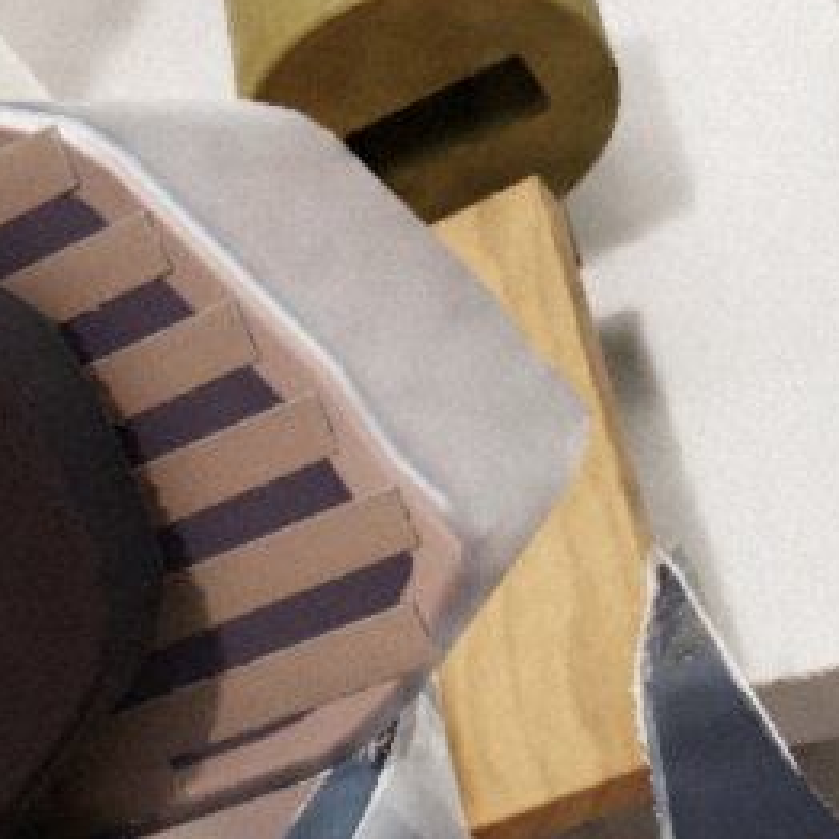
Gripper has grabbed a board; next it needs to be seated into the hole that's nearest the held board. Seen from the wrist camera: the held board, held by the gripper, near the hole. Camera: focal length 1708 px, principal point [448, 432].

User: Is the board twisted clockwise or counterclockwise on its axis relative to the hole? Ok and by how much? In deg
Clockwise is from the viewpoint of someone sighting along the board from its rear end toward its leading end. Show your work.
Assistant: Across its leading end, its midline runs from [373, 274] to [549, 188]
Matched to the hole, that would run from [372, 274] to [550, 189]
So it's rolled about 1° counterclockwise
So: counterclockwise, 1°

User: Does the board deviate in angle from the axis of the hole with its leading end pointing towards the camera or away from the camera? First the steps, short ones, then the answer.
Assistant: If it were straight, the board would be seen about 50° from end-on
It's seen about 48° from end-on
Its rear end leans 50 - 48 = 2° towards the camera, so its leading end points away from the camera
So: away

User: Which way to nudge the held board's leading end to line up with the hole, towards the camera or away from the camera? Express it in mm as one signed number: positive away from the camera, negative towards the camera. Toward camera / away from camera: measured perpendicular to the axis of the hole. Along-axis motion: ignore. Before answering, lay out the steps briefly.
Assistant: Leading end at [460, 232], hole at [434, 129]
Gap along the axis ≈ 12.5 mm
Pushed straight in, it lands at [444, 161]
Its miss has a component of 33.0 px away from the camera
Scale that way ≈ 5.24 px/mm
Offset = 33.0 / 5.24 = 6.3 mm
So: -6.3

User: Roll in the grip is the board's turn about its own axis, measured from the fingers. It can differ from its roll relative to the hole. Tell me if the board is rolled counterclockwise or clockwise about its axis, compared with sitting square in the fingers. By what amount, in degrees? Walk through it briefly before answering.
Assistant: Across its leading end, its midline runs from [373, 274] to [549, 188]
Square in the fingers, that would run from [372, 273] to [550, 189]
So it's rolled about 1° counterclockwise
So: counterclockwise, 1°
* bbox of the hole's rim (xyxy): [312, 52, 555, 201]
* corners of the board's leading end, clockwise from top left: [357, 258], [536, 170], [562, 206], [388, 291]
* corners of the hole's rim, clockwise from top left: [312, 152], [518, 52], [555, 107], [356, 201]
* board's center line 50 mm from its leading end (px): [533, 557]
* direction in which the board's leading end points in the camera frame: [-0.16, -0.79, 0.59]
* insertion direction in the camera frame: [-0.16, -0.82, 0.55]
